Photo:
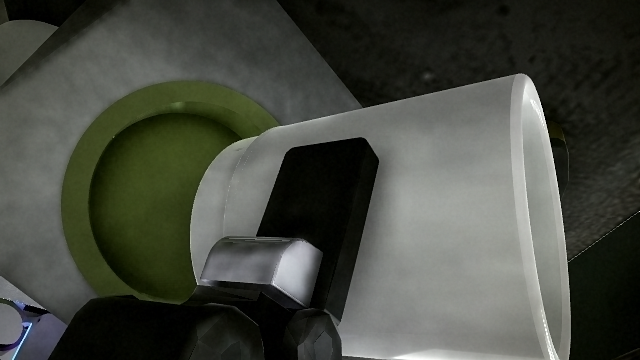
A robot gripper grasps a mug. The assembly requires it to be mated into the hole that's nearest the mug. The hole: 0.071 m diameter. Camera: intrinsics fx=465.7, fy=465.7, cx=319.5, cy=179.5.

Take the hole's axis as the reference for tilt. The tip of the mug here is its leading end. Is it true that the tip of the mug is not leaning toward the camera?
No

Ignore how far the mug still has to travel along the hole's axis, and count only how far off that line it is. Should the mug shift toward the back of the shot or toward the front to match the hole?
Toward the front

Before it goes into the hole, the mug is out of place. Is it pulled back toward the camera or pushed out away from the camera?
Pushed out

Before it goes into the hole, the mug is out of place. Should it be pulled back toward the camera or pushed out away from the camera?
Pulled back

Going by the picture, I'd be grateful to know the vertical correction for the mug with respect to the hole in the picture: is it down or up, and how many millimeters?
Up, 12.6 mm

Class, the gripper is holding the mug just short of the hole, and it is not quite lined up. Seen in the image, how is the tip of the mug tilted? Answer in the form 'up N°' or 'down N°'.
down 3°

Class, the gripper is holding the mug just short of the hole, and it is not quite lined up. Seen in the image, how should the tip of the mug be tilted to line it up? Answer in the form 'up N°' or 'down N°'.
up 3°
